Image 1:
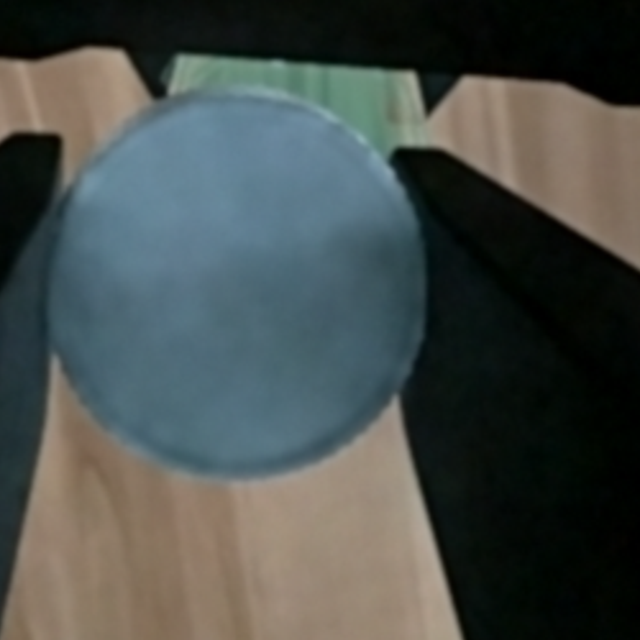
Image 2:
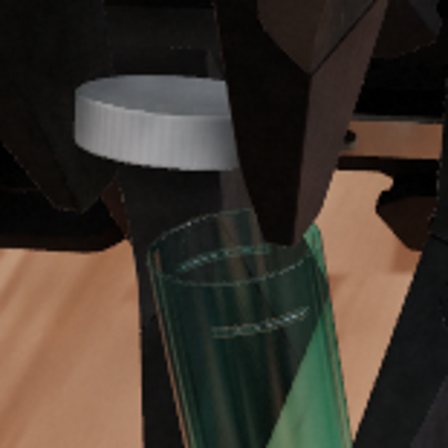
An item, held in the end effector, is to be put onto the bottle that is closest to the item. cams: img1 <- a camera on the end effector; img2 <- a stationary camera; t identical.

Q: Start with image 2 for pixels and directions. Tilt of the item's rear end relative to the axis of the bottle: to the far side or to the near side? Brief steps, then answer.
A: If it were straight, the item would be seen about 68° from end-on
It's seen about 78° from end-on
Its rear end leans 78 - 68 = 10° to the far side, so its leading end points to the near side
Final answer: Far side
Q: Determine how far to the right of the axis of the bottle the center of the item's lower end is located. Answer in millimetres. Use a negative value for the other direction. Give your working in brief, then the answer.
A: Leading end at [181, 146], bottle at [233, 244]
Gap along the axis ≈ 14.1 mm
Pushed straight on, it lands at [199, 246]
Its miss has a component of 34.3 px left
Scale that way ≈ 7.81 px/mm
Offset = 34.3 / 7.81 = 4.4 mm
Final answer: -4.4
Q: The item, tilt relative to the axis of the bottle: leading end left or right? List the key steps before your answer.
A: Leading end at [181, 146]
10 mm back along its center line: [184, 68]
If it were straight, that would be at [168, 72]
The difference has a component of 16.4 px right
At about 8.15 px/mm, that's 16.4 / 8.15 = 2.0 mm
Its rear end leans asin(2.0 / 10) = 12° that way, so its leading end points left
Final answer: Left
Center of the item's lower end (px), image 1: [231, 265]
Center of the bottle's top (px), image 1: [292, 172]
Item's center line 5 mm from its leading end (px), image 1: [236, 284]
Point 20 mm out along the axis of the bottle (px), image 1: [292, 296]
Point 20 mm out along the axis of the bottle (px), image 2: [209, 101]
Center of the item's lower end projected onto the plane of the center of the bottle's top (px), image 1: [238, 182]
